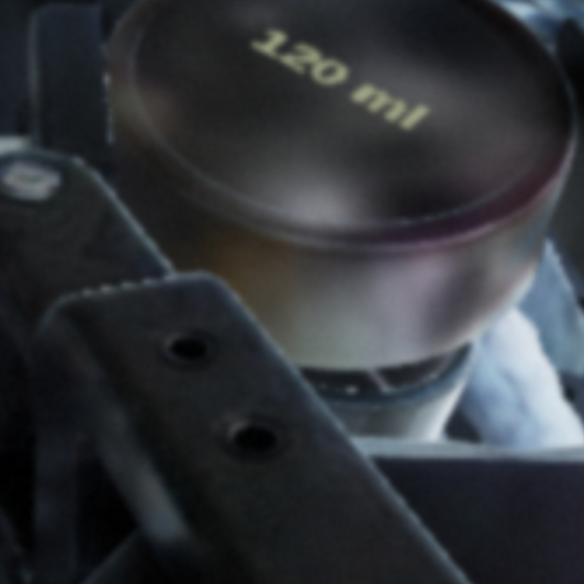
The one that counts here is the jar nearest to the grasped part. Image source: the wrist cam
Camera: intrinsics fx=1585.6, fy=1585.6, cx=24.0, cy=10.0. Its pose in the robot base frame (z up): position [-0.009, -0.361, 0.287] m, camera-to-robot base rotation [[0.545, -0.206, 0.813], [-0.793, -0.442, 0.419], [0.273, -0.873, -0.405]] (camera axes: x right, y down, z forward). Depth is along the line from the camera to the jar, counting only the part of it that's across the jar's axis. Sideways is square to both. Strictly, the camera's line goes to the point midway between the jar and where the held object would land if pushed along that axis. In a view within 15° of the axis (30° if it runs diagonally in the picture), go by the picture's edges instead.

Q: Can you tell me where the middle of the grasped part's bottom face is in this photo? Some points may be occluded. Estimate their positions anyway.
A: (315,197)
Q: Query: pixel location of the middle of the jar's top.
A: (285,259)
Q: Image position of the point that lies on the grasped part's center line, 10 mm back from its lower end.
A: (329,125)
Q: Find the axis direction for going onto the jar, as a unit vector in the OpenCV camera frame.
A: [-0.27, 0.87, 0.40]
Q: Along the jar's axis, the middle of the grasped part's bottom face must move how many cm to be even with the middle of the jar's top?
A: 0.88 cm
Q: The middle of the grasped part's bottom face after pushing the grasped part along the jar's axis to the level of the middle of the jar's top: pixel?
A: (287,263)
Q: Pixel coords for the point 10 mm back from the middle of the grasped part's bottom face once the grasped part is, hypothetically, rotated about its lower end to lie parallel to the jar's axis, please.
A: (348,118)
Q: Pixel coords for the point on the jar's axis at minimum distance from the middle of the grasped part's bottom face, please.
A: (312,192)
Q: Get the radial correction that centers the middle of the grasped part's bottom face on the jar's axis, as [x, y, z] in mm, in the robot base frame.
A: [0.5, 0.6, 0.0]
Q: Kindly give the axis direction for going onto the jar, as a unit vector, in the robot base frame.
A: [0.00, 0.00, -1.00]
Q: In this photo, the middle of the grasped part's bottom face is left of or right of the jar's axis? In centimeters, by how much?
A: 0.05 cm right
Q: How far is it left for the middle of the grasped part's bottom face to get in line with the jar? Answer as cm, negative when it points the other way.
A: 0.05
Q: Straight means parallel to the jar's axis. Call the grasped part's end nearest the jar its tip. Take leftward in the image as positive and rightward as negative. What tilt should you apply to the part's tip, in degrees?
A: 9°
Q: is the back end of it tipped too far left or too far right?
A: left
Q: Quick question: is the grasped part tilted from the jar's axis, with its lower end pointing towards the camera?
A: no
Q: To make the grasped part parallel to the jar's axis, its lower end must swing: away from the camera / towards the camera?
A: towards
